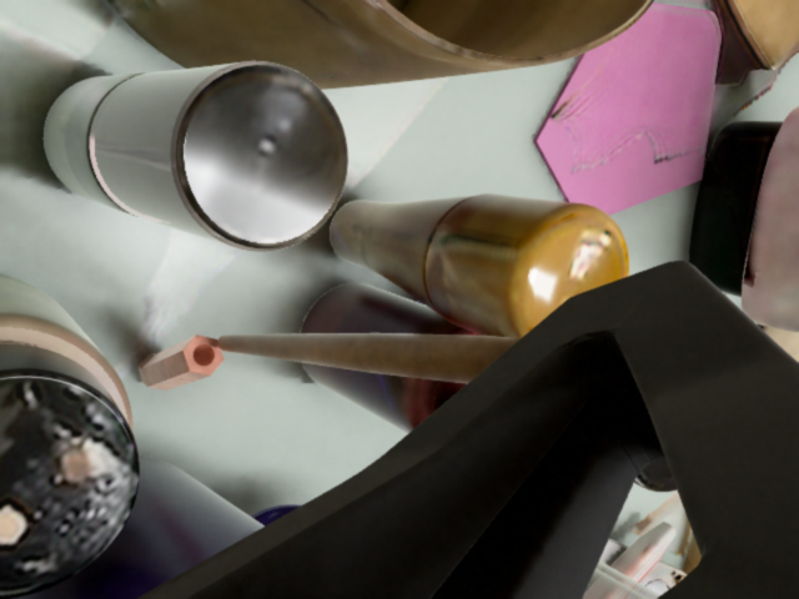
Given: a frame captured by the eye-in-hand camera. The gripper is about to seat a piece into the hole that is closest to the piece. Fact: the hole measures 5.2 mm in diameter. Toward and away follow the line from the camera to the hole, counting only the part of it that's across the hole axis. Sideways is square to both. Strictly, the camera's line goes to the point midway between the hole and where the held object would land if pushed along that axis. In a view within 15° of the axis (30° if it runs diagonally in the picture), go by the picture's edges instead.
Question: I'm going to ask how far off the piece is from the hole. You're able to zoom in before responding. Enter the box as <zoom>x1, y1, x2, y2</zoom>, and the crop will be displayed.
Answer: <zoom>160, 260, 290, 390</zoom>
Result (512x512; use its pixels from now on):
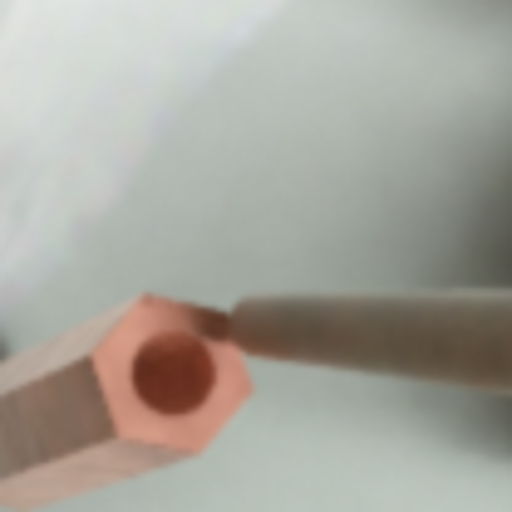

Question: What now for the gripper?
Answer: Tilt the piece's back end 7.9° up in the image and 4.1° farther from the camera, pivoting on its leading end. Shift the piece 1.0 mm down in the image and 5.1 mm closer to the camera. Then guide it straight in.

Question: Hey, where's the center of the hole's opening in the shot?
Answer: (173, 373)

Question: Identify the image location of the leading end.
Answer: (250, 324)

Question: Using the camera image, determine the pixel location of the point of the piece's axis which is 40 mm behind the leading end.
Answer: (491, 340)

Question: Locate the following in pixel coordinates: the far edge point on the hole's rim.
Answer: (212, 357)

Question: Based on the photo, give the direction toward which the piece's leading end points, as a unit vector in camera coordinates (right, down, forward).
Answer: [-0.49, 0.02, 0.87]

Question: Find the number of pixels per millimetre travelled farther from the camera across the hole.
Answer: 16.1

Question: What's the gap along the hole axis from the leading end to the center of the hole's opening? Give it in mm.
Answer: 1.6 mm

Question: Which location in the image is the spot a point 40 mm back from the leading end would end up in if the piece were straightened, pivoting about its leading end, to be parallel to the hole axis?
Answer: (501, 219)

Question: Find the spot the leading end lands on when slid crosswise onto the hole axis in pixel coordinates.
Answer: (181, 370)

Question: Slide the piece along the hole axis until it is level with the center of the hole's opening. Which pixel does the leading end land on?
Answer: (241, 328)
